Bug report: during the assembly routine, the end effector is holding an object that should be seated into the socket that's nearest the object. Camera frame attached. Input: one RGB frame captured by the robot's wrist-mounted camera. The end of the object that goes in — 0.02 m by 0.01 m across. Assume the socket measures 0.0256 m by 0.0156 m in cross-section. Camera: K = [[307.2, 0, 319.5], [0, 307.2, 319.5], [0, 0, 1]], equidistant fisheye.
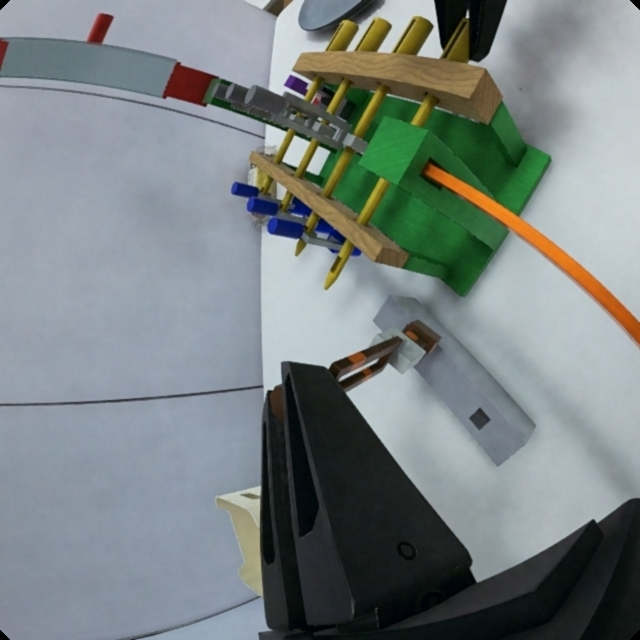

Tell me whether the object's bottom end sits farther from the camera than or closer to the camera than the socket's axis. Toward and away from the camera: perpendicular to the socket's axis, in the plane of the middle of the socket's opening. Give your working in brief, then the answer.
Leading end at (426, 334), socket at (412, 343)
Gap along the axis ≈ 10.0 mm
Pushed straight in, it lands at (433, 333)
Its miss has a component of 20.9 px closer to the camera
Scale that way ≈ 1.24 px/mm
Offset = 20.9 / 1.24 = 16.9 mm
Answer: Closer
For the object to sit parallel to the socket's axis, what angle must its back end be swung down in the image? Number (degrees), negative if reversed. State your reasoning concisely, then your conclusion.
Leading end at (426, 334)
50 mm back along its center line: (397, 350)
If it were straight, that would be at (380, 337)
The difference has a component of 14.3 px down in the image
At about 1.95 px/mm, that's 14.3 / 1.95 = 7.3 mm
Its back end leans asin(7.3 / 50) = 8° that way, so its leading end points up in the image
Answer: -8
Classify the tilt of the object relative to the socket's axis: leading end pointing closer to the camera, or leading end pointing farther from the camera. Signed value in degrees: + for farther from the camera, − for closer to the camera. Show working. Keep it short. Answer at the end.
Leading end at (426, 334)
50 mm back along its center line: (397, 350)
If it were straight, that would be at (380, 337)
The difference has a component of 13.9 px closer to the camera
At about 1.57 px/mm, that's 13.9 / 1.57 = 8.9 mm
Its back end leans asin(8.9 / 50) = 10° that way, so its leading end points farther from the camera
Answer: 10
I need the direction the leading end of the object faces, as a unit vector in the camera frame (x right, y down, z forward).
[0.60, -0.12, 0.79]
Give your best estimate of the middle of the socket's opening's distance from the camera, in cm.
22.0 cm
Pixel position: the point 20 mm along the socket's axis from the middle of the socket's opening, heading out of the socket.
(397, 345)
